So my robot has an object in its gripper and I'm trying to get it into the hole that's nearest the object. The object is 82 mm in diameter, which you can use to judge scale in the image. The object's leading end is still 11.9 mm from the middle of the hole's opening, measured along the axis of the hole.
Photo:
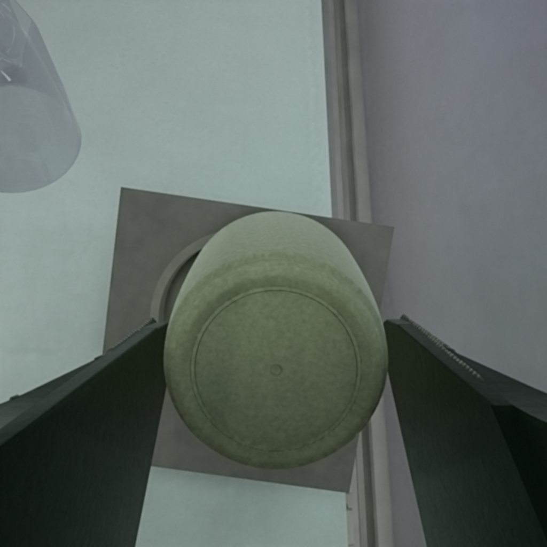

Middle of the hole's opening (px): x=242, y=321
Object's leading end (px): x=275, y=300
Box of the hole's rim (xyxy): [158, 238, 324, 401]
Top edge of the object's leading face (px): x=275, y=211
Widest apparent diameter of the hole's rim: 167 px
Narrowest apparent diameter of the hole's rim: 163 px
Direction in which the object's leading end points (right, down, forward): [0.00, -0.12, 0.99]
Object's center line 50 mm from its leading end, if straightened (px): x=275, y=322
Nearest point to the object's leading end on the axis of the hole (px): x=240, y=326
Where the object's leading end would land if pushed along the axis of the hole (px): x=274, y=296
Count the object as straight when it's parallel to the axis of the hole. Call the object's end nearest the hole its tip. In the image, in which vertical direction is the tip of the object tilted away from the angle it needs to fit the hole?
Up
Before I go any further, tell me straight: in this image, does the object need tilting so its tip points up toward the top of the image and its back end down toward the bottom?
No
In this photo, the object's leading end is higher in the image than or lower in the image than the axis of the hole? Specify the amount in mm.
Higher, 12.5 mm
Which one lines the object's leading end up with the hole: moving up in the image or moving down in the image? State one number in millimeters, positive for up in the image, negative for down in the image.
-12.5
